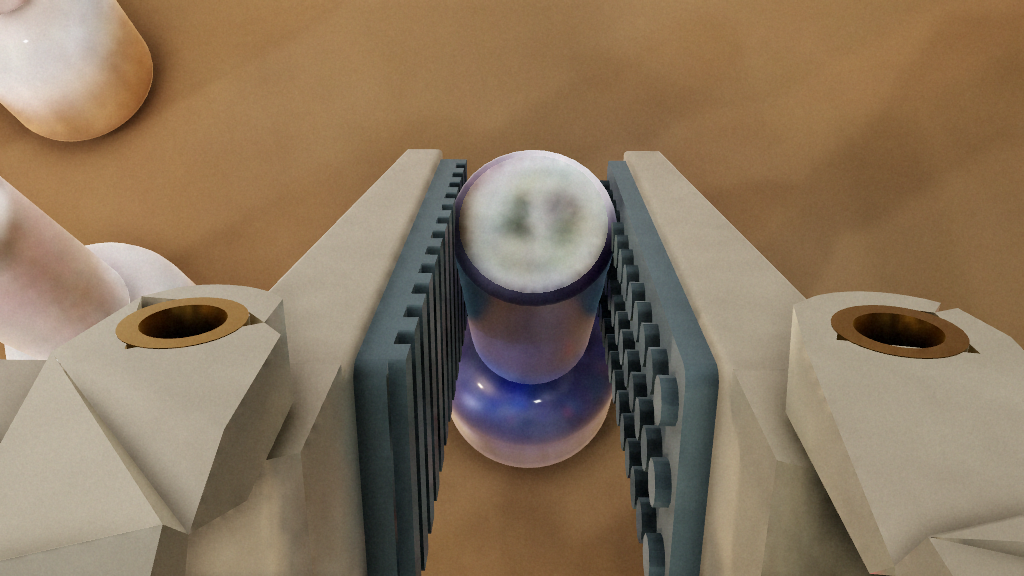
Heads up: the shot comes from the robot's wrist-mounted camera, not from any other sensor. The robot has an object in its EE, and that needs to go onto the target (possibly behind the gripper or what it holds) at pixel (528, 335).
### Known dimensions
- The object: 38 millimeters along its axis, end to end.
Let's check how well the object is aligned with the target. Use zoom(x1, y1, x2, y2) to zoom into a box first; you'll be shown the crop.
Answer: zoom(400, 130, 740, 470)
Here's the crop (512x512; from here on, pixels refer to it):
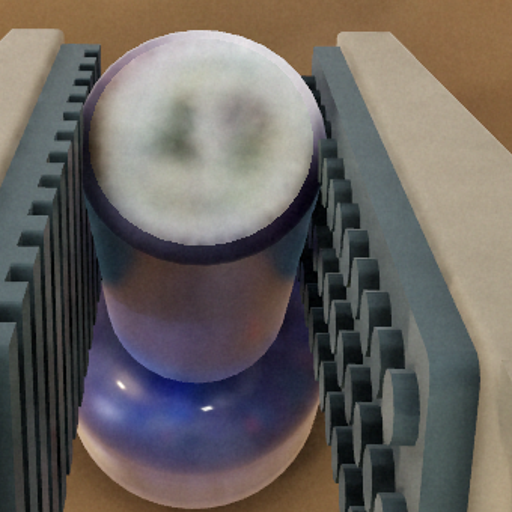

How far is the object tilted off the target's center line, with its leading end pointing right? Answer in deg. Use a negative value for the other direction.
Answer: -0.3

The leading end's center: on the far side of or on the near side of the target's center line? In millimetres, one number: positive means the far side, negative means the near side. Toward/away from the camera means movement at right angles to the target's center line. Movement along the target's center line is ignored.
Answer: -0.5

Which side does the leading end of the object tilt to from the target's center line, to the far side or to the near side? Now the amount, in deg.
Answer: far side, 1.3°

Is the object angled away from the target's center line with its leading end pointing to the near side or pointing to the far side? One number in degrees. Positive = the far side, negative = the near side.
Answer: +1.3
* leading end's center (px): [196, 297]
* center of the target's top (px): [193, 309]
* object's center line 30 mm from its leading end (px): [199, 180]
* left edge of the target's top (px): [100, 308]
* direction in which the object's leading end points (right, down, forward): [0.01, 0.32, 0.95]
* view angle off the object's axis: 16.0°
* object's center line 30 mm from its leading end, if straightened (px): [197, 172]
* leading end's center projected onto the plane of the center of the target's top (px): [196, 313]
